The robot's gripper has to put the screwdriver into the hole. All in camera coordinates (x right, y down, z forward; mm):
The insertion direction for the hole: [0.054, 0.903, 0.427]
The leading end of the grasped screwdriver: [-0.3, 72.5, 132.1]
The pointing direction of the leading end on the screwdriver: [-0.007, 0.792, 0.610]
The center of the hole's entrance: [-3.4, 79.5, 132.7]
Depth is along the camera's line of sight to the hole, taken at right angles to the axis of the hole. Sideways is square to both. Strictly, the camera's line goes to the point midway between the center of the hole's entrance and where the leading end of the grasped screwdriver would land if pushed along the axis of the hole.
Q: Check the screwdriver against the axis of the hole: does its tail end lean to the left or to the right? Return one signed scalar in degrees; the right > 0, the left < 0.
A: 2

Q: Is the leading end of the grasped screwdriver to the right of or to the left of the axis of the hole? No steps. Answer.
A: Right

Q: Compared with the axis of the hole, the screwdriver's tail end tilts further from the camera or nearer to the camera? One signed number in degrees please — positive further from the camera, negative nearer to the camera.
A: -13

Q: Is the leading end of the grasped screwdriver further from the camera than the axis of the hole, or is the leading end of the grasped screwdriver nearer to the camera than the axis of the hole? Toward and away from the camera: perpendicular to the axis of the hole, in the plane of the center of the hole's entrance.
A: Further
